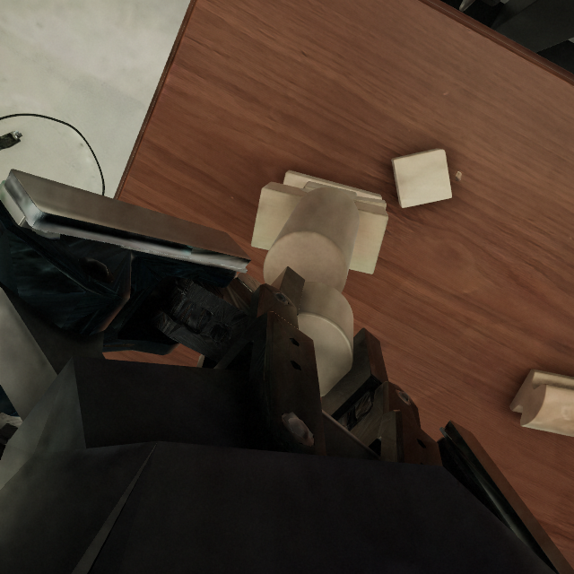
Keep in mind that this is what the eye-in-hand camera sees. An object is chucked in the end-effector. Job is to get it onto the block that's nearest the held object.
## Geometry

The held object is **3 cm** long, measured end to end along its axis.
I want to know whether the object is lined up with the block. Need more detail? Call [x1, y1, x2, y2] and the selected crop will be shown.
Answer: [150, 230, 400, 480]
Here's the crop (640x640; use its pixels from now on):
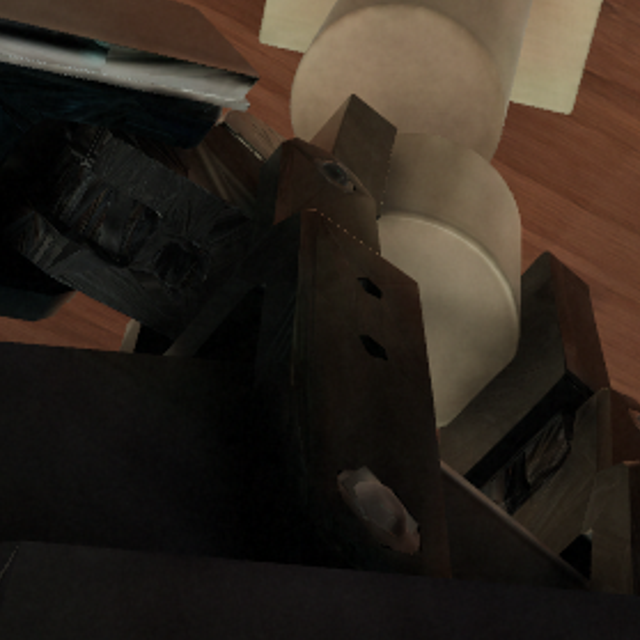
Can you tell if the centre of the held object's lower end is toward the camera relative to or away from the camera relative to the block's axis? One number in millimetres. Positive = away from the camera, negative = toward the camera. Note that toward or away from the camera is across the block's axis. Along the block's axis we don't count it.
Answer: 12.0
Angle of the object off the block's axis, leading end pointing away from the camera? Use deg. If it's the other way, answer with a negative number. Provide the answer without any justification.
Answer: -1.7
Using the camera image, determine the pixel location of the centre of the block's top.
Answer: x=396, y=110
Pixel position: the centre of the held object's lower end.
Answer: x=415, y=230
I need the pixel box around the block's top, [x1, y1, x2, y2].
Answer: [290, 4, 503, 212]
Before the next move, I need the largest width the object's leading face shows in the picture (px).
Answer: 210
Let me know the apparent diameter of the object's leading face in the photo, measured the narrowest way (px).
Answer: 190
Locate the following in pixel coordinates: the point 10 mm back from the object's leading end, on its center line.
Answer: x=409, y=258
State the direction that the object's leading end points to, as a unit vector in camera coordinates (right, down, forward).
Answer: [0.12, -0.32, 0.94]
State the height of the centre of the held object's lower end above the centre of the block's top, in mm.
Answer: 13.8
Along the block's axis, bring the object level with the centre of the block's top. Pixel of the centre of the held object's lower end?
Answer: x=422, y=197
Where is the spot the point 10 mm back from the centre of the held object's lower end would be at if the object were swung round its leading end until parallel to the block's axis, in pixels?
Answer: x=410, y=256
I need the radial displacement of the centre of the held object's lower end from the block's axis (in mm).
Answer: 13.7
